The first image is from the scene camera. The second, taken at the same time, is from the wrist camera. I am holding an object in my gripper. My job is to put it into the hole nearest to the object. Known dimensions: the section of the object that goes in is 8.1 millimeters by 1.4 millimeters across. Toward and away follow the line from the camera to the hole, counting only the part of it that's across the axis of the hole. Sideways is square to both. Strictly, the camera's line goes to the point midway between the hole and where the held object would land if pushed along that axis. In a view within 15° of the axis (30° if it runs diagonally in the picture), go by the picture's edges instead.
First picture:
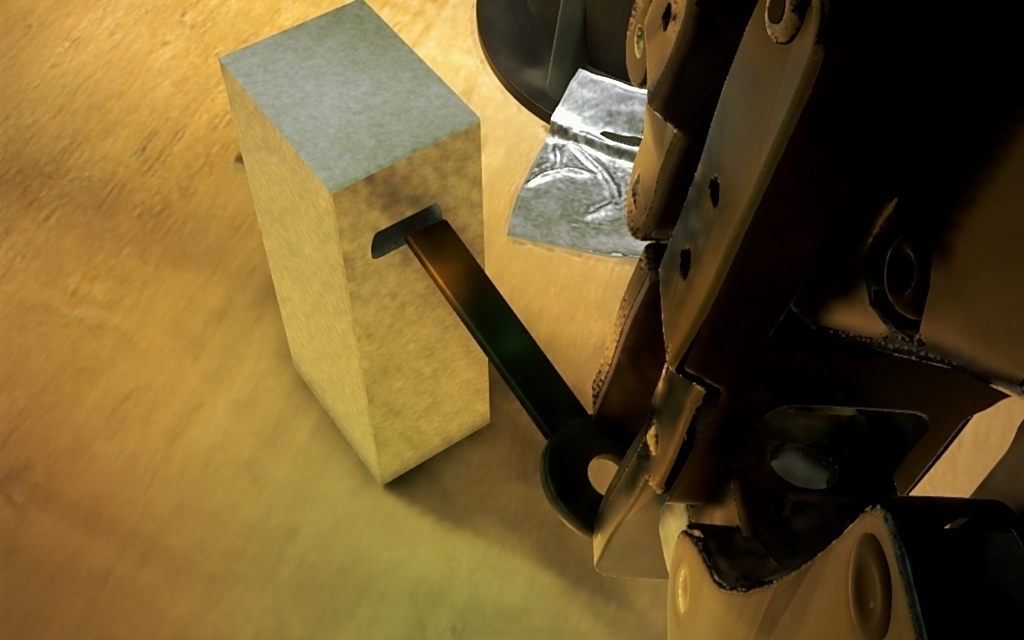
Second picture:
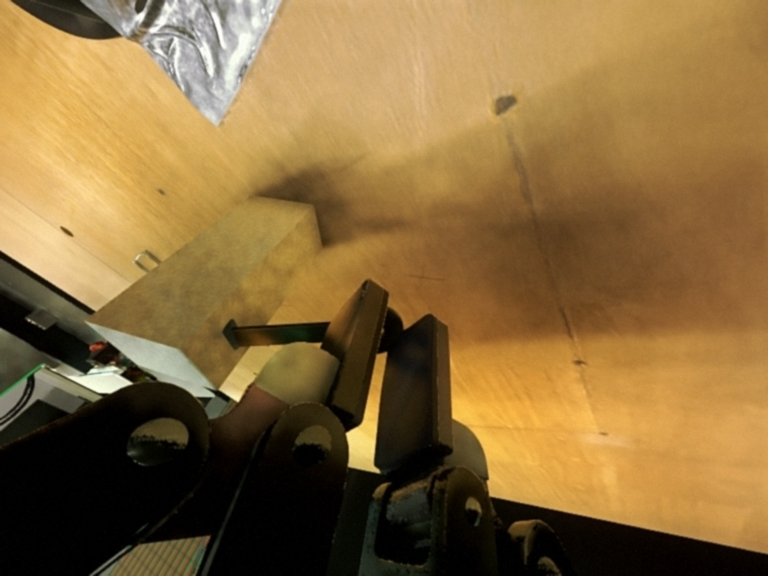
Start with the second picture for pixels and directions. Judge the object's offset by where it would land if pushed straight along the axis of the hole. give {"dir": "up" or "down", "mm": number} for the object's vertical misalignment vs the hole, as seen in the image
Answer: {"dir": "down", "mm": 0.6}
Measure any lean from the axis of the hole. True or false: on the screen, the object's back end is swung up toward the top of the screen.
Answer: True
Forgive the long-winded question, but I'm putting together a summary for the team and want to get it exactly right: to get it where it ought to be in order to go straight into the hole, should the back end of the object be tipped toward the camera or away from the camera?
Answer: Toward
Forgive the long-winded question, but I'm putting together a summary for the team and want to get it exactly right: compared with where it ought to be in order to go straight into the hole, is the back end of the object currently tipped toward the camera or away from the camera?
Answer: Away
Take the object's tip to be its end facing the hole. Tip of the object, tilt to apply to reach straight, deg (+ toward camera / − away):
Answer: -6°
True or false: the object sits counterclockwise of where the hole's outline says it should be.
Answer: False.
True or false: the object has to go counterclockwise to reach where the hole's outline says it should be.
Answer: True.
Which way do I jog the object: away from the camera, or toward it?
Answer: away
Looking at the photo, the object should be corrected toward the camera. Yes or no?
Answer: No
